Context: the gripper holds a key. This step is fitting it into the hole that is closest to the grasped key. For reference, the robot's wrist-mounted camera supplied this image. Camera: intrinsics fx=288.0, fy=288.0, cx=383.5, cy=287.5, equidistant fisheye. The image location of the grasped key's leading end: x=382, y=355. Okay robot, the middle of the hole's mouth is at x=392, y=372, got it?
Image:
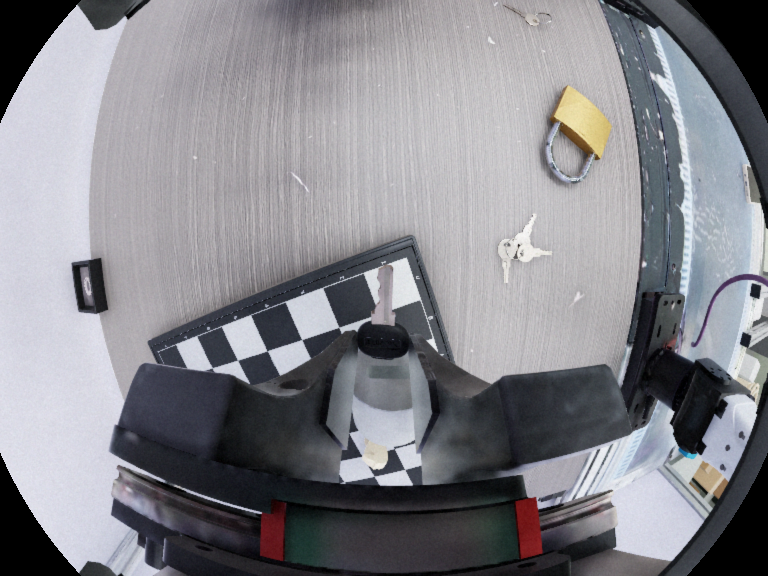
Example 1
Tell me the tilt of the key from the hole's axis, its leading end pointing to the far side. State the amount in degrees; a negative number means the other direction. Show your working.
If it were straight, the key would be seen about 41° from end-on
It's seen about 32° from end-on
Its rear end leans 41 - 32 = 9° to the near side, so its leading end points to the far side
Answer: 9
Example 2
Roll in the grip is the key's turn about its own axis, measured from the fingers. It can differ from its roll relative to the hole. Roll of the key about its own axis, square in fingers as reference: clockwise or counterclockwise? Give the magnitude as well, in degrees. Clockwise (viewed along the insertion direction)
5° clockwise
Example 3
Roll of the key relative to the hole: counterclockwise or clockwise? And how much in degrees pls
5° clockwise
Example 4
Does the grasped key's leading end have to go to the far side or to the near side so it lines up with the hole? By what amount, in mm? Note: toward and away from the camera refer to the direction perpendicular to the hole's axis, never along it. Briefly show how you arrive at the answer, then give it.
Leading end at x=382, y=355, hole at x=392, y=372
Gap along the axis ≈ 14.4 mm
Pushed straight in, it lands at x=382, y=371
Its miss has a component of 0.4 px to the far side
Scale that way ≈ 1.34 px/mm
Offset = 0.4 / 1.34 = 0.3 mm
Answer: 0.3 mm to the near side
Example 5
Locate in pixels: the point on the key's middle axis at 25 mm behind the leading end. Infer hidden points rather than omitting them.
x=383, y=327
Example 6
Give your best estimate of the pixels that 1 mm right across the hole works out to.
1.7
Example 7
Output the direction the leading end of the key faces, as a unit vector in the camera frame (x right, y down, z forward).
[-0.01, 0.71, 0.70]
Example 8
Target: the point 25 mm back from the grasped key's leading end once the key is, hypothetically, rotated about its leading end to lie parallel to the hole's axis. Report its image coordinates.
x=382, y=321
